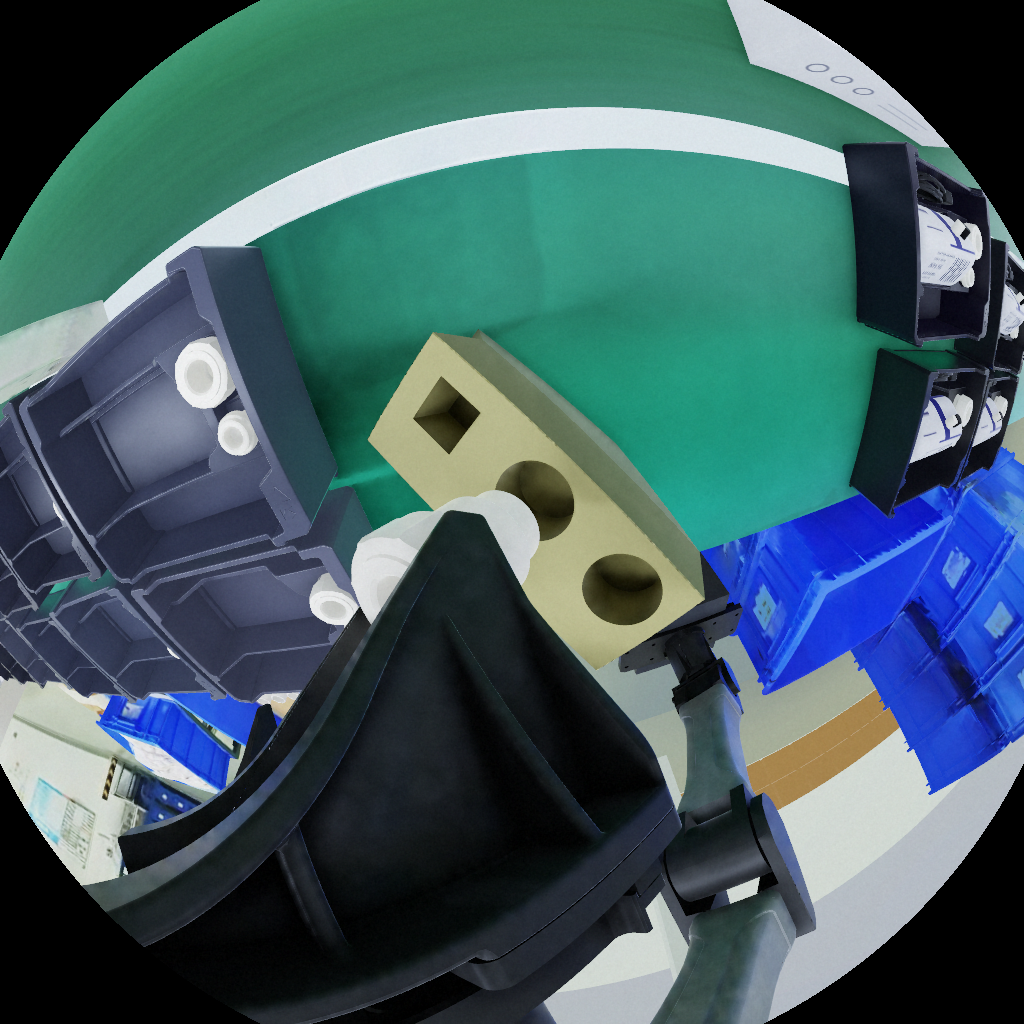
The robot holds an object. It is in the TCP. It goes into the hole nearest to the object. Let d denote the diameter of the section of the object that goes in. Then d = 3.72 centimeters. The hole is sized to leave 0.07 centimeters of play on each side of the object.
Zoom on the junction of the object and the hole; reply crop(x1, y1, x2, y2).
crop(430, 400, 600, 570)
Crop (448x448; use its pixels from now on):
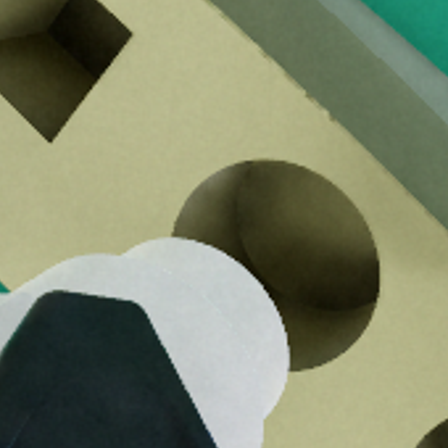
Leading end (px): [191, 337]
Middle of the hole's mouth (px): [271, 268]
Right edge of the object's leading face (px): [291, 357]
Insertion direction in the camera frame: [0.38, -0.31, 0.87]
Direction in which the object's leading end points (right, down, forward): [0.45, -0.37, 0.81]
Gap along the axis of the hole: 38.6 mm
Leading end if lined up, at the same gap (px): [181, 348]
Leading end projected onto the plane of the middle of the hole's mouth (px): [280, 259]
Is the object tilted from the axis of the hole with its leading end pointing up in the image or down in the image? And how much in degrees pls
Up, 5 degrees
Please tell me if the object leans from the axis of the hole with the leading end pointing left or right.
Right
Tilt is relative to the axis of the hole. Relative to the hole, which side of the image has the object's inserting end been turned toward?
Right
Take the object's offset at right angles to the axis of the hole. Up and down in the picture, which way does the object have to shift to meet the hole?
Down
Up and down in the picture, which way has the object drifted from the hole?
Up
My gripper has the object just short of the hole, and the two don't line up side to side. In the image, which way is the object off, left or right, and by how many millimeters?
Right, 1.6 mm
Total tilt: 6 degrees
